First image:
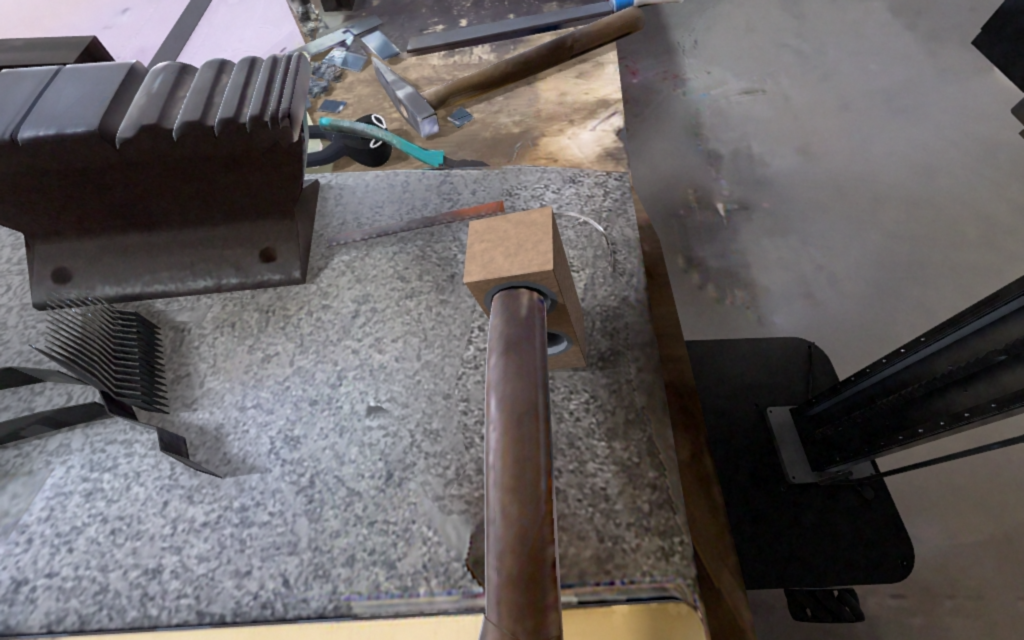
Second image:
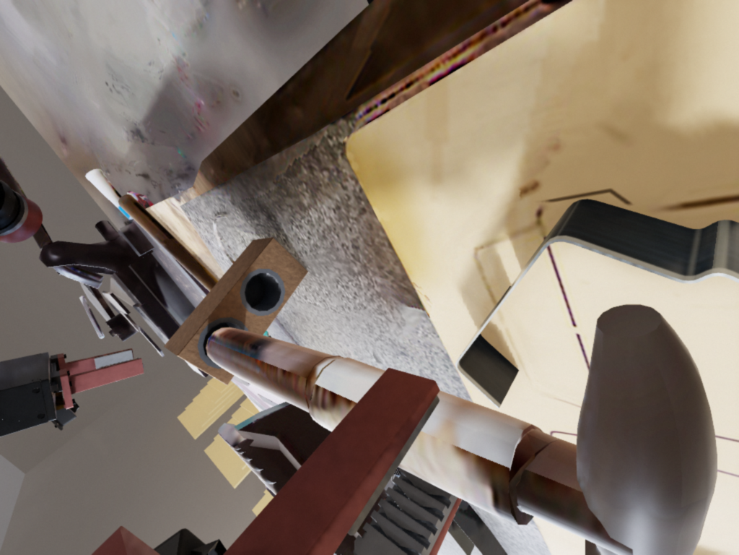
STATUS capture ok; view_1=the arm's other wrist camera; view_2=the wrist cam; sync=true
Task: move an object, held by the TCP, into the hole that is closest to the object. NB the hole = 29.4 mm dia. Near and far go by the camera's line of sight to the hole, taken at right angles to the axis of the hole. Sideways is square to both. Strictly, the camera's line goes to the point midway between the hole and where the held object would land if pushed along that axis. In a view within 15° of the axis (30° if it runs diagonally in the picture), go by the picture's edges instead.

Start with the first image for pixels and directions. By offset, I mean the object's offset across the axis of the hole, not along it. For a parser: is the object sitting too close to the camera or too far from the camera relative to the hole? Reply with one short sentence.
It is too close to the camera.

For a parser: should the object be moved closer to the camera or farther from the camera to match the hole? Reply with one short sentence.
It should be moved farther from the camera.

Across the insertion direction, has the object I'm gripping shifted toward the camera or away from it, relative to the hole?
It has shifted toward the camera.

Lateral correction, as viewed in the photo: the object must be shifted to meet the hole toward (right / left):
Right

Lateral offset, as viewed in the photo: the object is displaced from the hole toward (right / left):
Left
